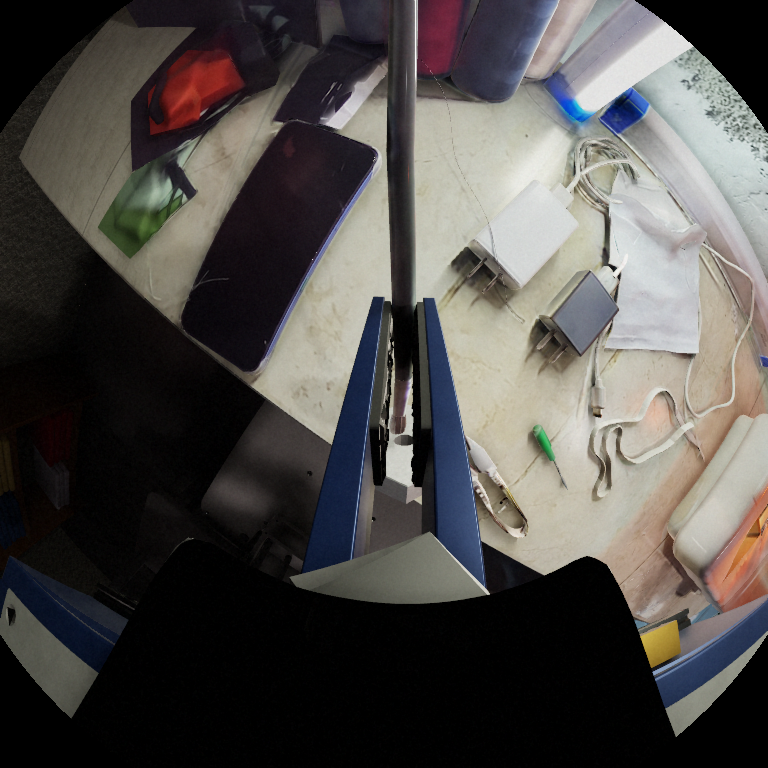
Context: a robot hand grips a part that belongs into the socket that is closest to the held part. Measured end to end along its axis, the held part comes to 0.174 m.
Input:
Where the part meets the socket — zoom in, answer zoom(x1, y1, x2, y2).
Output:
zoom(360, 380, 460, 480)
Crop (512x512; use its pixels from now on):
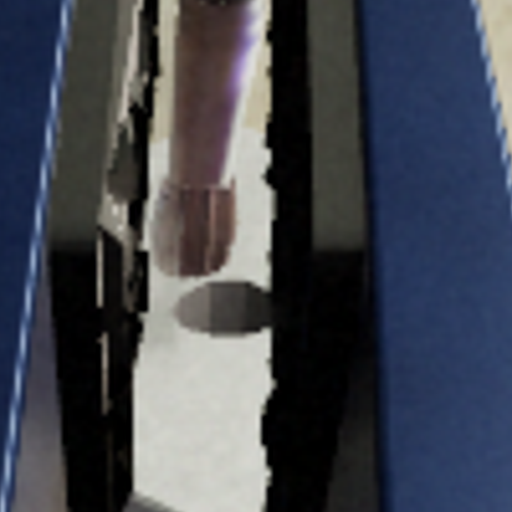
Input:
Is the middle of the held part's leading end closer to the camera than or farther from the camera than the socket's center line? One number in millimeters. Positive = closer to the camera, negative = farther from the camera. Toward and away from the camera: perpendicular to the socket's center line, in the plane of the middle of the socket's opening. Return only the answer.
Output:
-0.5
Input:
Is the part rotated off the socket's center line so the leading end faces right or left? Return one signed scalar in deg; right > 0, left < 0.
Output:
-1
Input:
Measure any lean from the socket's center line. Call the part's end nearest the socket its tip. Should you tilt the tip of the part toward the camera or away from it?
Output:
toward
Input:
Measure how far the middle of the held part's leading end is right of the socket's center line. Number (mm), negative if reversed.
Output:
-4.1
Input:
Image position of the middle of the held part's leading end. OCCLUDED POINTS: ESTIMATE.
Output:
(190, 272)
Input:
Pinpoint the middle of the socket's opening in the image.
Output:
(230, 307)
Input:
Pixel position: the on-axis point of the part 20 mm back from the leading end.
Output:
(195, 156)
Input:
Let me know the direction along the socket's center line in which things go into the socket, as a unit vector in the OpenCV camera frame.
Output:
[0.02, 0.74, 0.67]
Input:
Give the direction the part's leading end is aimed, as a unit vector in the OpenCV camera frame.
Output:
[0.01, 0.63, 0.77]
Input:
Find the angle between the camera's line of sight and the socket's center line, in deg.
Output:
38
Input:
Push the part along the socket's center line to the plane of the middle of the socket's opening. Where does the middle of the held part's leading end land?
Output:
(189, 302)
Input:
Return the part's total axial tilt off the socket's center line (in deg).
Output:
9
